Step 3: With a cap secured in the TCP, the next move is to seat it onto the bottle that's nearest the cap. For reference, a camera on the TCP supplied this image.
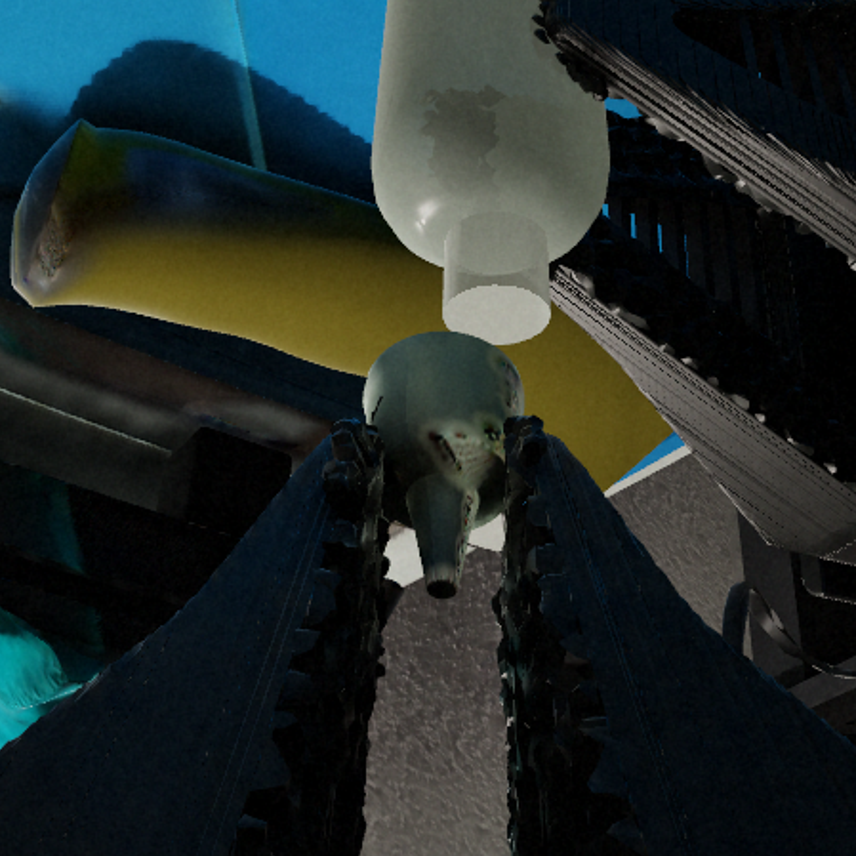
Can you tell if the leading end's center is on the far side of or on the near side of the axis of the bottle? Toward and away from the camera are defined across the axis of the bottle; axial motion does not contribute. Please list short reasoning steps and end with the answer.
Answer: Leading end at (444, 393), bottle at (496, 316)
Gap along the axis ≈ 10.9 mm
Pushed straight on, it lands at (447, 297)
Its miss has a component of 17.8 px to the near side
Scale that way ≈ 5.69 px/mm
Offset = 17.8 / 5.69 = 3.1 mm
Answer: near side
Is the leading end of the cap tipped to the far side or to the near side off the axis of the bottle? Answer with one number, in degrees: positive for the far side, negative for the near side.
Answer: 20
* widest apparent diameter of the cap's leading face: 160 px
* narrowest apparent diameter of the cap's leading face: 121 px
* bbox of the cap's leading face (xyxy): [364, 330, 524, 452]
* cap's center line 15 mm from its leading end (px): (442, 509)
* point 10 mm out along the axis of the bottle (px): (496, 402)
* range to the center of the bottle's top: 11.6 cm
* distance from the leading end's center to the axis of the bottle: 5.9 mm
